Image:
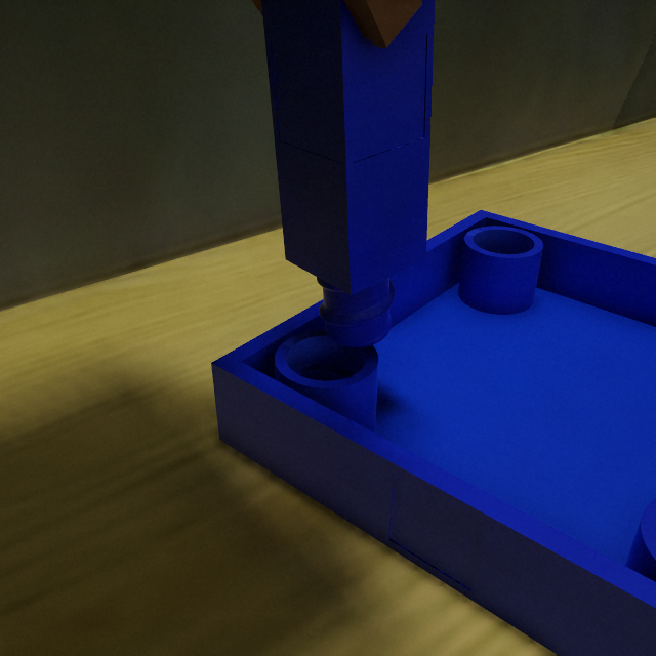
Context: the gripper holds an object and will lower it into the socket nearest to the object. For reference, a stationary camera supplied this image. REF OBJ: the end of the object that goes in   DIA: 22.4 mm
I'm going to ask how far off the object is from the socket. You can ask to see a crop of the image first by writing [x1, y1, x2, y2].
[150, 40, 510, 400]
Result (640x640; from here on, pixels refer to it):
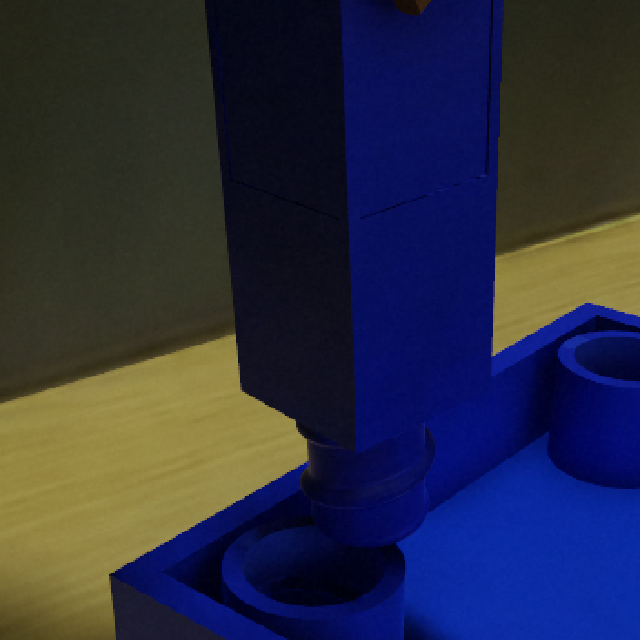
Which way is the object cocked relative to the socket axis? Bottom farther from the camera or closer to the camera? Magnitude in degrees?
2° farther
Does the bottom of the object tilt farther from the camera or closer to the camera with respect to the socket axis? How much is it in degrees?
2° farther
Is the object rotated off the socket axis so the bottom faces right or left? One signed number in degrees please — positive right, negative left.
3
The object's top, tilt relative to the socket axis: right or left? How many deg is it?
3° left
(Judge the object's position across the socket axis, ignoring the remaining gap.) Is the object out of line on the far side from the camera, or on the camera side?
On the far side from the camera, 11 mm.
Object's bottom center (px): (369, 516)
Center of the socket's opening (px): (313, 564)
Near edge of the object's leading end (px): (370, 549)
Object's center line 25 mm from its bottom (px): (365, 390)
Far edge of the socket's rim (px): (315, 525)
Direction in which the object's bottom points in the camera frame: [0.05, 0.84, 0.55]
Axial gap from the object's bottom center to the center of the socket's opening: 3 mm
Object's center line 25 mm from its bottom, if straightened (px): (372, 388)
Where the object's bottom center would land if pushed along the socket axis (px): (369, 530)
